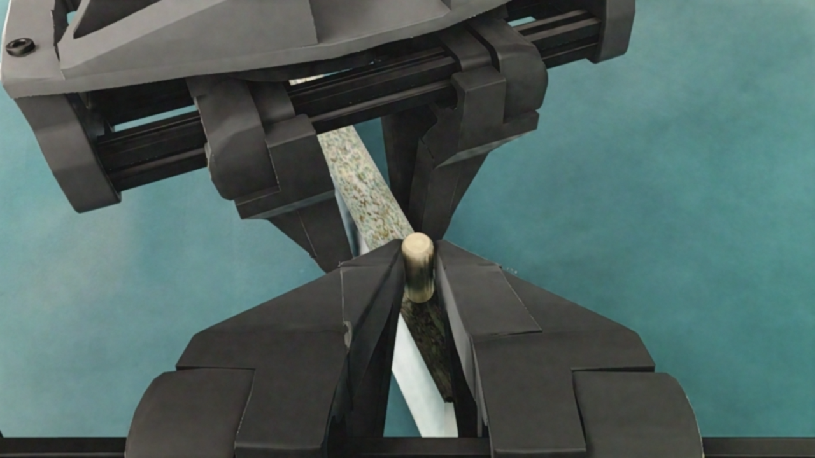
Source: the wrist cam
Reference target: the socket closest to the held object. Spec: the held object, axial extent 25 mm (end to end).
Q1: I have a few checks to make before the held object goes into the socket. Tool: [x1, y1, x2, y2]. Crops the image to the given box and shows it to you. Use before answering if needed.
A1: [340, 200, 490, 350]
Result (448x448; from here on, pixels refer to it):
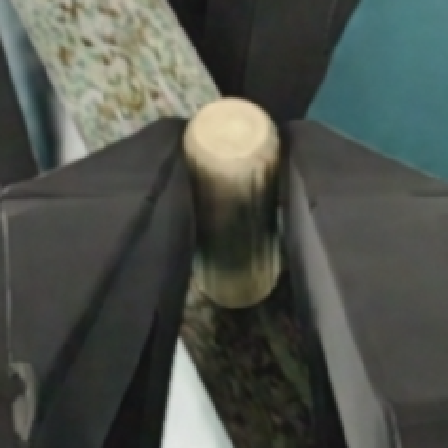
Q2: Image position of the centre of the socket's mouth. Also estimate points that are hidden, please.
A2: [235, 272]
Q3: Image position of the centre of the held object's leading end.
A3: [236, 281]
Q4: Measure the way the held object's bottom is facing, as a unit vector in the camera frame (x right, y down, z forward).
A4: [0.03, 0.61, 0.79]
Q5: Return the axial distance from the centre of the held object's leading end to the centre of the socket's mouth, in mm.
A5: 2.7
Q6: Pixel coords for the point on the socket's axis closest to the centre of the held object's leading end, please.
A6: [234, 254]
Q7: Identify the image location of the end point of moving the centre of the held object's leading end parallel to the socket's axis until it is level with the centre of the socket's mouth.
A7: [237, 298]
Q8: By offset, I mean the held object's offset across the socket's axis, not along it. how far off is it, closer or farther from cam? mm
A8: closer, 3.1 mm
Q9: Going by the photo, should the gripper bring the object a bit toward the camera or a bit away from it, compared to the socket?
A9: A bit away from the camera, 3.1 mm.
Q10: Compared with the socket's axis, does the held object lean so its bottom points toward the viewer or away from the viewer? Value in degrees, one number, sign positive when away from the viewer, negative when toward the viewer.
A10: 6
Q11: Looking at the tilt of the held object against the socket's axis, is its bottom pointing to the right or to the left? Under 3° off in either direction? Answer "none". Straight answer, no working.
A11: none
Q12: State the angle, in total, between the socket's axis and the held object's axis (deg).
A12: 6
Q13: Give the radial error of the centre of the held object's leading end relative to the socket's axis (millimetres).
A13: 3.1
